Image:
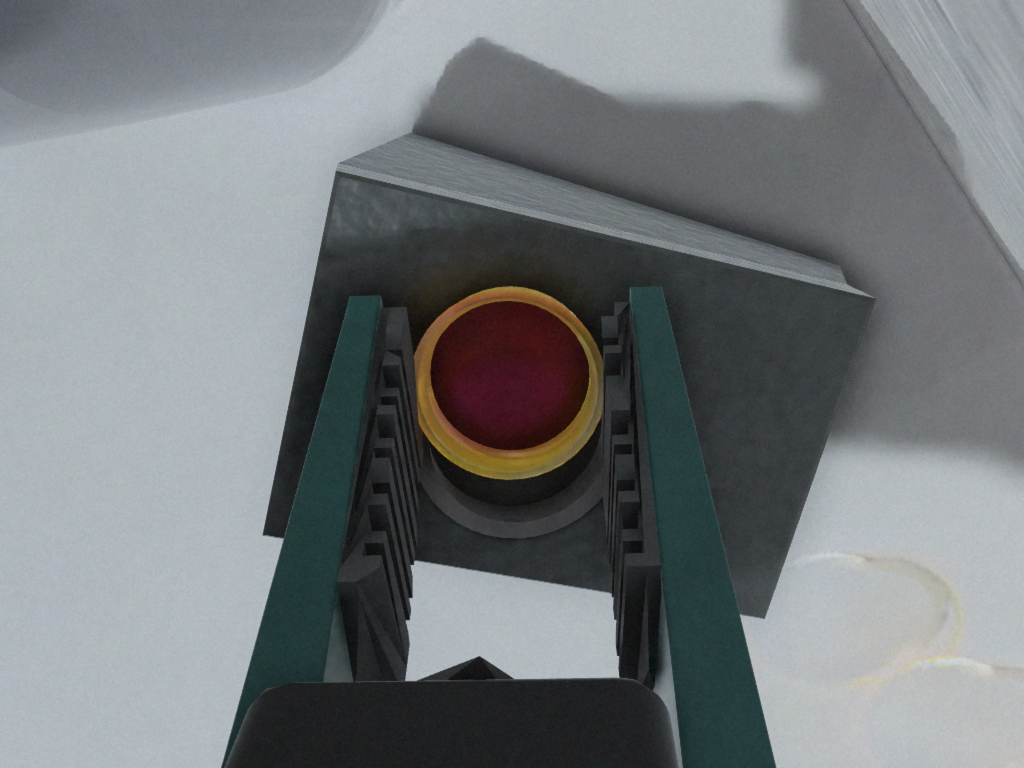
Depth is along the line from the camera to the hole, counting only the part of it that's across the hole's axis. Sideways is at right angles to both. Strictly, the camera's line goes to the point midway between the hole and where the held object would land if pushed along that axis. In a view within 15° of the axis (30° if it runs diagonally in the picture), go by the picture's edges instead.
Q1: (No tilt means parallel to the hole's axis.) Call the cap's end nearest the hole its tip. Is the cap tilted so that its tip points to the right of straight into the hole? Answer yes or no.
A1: yes
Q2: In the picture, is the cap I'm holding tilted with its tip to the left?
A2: No
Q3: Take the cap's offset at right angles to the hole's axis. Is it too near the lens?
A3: Yes
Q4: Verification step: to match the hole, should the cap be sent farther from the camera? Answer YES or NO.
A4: YES
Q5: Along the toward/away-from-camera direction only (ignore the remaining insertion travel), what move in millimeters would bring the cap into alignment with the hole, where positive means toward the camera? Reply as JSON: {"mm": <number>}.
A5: {"mm": -12.2}
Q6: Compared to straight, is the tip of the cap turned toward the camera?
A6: No
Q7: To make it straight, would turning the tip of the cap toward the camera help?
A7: Yes
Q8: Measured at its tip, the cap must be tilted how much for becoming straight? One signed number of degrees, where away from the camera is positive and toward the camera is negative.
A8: -6°
